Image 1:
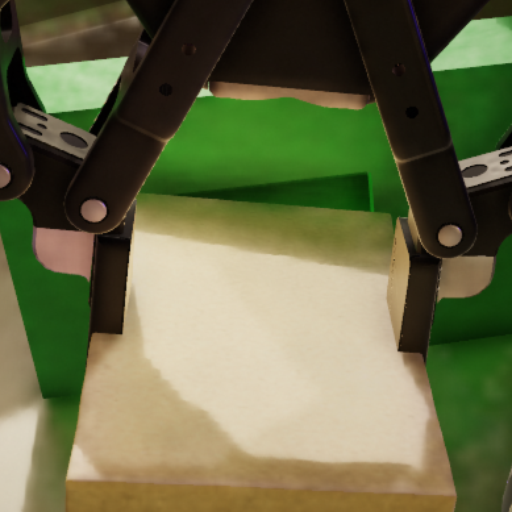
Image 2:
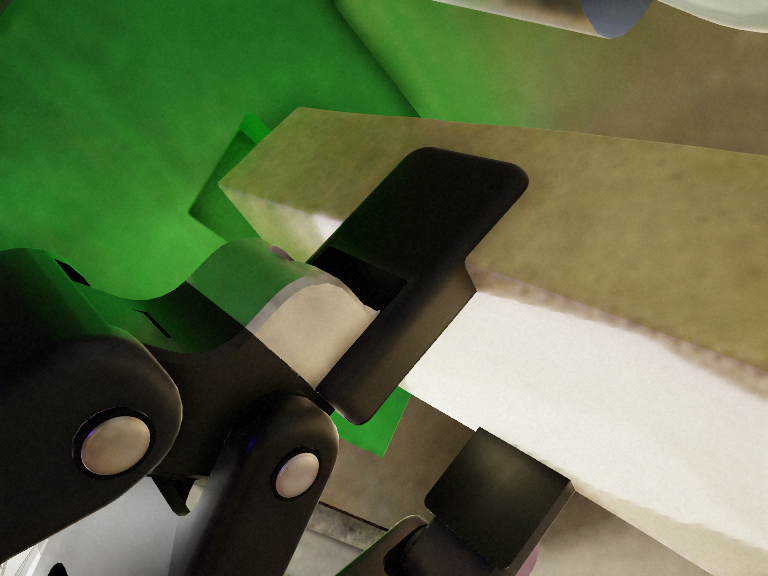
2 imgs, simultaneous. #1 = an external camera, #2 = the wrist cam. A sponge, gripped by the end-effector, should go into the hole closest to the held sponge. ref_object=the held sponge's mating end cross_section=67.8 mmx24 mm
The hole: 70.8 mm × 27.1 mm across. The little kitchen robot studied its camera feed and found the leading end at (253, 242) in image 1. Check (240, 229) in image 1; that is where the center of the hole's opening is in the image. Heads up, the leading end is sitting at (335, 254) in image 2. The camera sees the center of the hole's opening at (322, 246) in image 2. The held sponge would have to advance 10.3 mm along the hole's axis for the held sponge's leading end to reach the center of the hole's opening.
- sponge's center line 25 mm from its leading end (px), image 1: (254, 293)
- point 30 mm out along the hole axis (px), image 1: (245, 302)
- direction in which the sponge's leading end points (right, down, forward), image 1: [-0.12, -0.41, 0.91]
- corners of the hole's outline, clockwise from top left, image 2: (249, 109), (415, 268), (377, 348), (185, 212)
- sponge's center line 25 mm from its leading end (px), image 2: (407, 284)
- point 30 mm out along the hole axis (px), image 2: (409, 259)
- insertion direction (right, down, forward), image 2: [-0.71, -0.15, 0.68]
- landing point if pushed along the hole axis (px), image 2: (308, 249)
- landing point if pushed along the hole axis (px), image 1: (251, 218)

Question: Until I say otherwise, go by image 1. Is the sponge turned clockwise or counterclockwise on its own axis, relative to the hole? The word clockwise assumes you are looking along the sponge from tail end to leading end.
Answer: clockwise

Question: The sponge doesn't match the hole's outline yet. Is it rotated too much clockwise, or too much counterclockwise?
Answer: It's rotated too much clockwise.

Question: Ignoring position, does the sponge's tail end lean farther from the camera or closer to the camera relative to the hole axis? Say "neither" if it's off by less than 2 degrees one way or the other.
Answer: closer

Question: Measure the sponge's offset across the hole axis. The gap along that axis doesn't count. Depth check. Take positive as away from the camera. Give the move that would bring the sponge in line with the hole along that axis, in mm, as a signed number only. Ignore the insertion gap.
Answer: +3

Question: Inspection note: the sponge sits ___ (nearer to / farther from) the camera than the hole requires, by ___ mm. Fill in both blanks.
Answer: Nearer to, 3 mm

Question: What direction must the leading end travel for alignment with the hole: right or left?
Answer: left

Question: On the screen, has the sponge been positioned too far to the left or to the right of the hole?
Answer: It has been positioned too far to the right.

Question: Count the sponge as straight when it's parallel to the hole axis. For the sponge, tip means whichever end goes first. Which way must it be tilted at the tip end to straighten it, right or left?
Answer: left

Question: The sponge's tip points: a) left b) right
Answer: b
